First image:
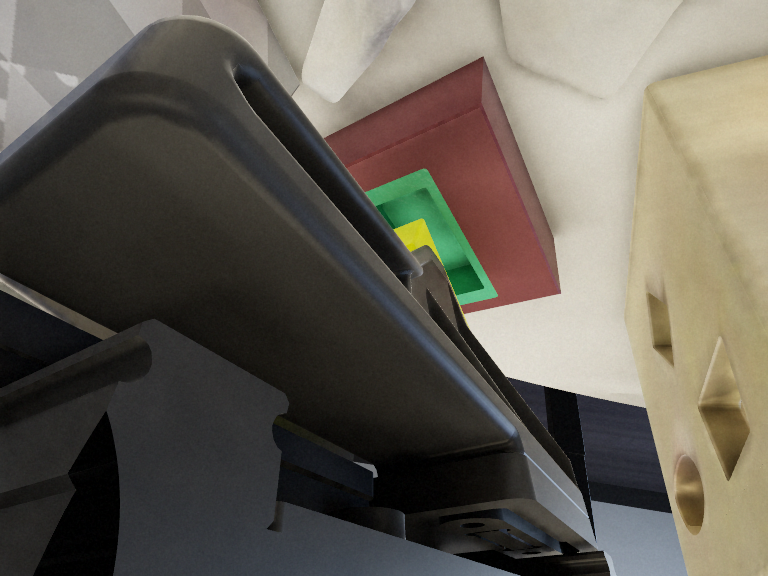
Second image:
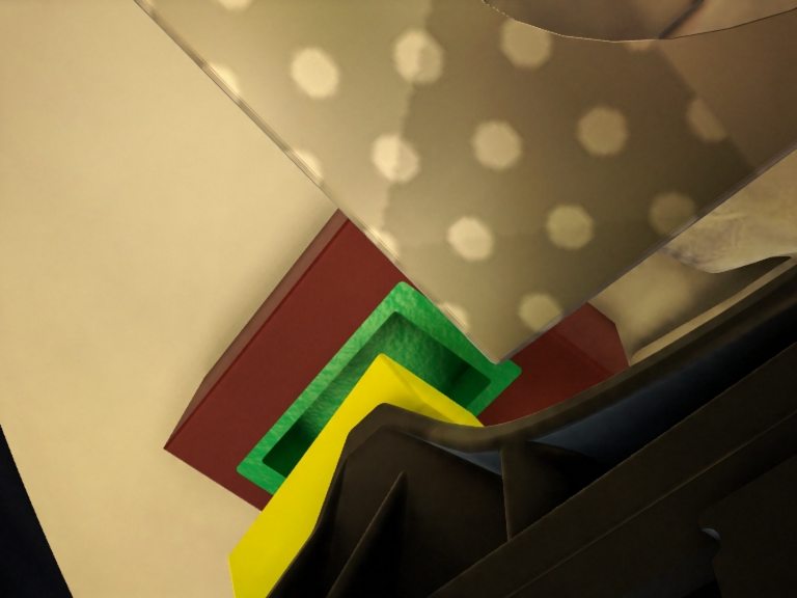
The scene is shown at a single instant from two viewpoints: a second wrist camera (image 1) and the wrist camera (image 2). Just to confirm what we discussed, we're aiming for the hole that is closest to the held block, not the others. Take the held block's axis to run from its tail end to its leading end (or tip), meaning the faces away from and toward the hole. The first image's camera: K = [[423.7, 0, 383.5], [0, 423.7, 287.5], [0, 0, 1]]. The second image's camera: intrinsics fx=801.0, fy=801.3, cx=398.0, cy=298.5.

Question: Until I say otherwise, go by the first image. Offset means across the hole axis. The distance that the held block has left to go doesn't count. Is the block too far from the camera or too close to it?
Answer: Too far from the camera, by 1.6 mm.

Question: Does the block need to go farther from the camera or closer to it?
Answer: Closer to the camera, by 1.6 mm.

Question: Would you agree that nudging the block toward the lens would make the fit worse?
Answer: No

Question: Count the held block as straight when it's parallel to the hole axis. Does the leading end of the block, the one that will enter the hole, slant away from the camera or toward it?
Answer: away

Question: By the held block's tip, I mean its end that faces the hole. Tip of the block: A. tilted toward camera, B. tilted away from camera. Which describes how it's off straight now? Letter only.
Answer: B

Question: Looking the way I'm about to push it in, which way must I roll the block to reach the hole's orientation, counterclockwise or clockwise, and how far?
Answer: Counterclockwise, 2°.
